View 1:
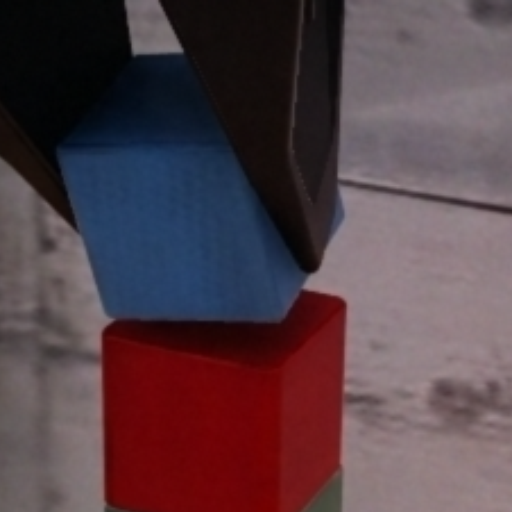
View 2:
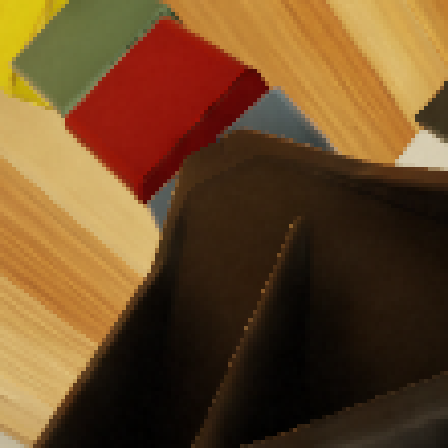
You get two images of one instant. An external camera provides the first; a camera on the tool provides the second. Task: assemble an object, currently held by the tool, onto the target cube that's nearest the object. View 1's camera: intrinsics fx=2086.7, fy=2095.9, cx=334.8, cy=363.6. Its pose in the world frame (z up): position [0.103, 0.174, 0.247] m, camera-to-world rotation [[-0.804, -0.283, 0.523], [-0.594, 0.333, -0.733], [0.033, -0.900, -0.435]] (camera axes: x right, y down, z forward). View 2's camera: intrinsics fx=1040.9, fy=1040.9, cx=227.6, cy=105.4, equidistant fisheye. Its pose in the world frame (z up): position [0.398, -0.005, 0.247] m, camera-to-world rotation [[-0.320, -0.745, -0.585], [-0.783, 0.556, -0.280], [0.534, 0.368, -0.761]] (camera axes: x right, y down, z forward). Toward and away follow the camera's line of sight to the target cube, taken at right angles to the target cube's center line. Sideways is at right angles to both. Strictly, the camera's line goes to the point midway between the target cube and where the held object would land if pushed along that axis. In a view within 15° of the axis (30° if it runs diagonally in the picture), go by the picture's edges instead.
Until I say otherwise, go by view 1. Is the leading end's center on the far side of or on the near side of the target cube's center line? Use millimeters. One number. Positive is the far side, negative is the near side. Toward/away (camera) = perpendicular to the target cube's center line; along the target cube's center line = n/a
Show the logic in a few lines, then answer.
View 1: leading end at (228, 269), target cube at (226, 314)
View 2: leading end at (260, 193), target cube at (236, 175)
Let g be the gap along the axis, d the offset away from view 1's camera, and s the offset to the right in view 1
s ≈ 0.2 mm
In view 1 it looks 6.7 mm out along the axis: 0.91 g + 0.42 d = 6.7
In view 2 it looks -0.1 mm across the axis (down is positive): -0.95 d - 0.3 s = -0.1
Solving: g = 7.3 mm, d = 0.0 mm
So: 0.0

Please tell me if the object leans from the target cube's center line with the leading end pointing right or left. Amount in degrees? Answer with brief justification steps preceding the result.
Leading end at (228, 269)
20 mm back along its center line: (197, 151)
If it were straight, that would be at (229, 142)
The difference has a component of 31.7 px left
At about 6.9 px/mm, that's 31.7 / 6.9 = 4.6 mm
Its back end leans asin(4.6 / 20) = 13° that way, so its leading end points right
So: 13° right

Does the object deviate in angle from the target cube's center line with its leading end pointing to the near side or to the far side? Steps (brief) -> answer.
If it were straight, the object would be seen about 67° from end-on
It's seen about 61° from end-on
Its back end leans 67 - 61 = 6° to the near side, so its leading end points to the far side
So: Far side

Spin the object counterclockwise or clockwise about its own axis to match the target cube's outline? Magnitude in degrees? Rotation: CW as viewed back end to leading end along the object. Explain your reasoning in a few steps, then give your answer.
Across its leading end, its midline runs from (142, 268) to (317, 270)
Matched to the target cube, that would run from (144, 265) to (315, 272)
So it's rolled about 3° counterclockwise
So: 3° clockwise
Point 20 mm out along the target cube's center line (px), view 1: (228, 190)
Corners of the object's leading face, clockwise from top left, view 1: (178, 218), (348, 218), (283, 325), (103, 321)
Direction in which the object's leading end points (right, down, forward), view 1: [0.19, 0.82, 0.54]
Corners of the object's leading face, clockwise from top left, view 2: (141, 202), (275, 80), (370, 185), (247, 294)
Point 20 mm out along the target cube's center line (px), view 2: (303, 227)
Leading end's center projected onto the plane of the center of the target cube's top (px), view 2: (237, 175)
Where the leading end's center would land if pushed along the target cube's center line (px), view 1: (227, 314)

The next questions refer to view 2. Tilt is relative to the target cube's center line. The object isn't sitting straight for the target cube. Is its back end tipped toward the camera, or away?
Toward
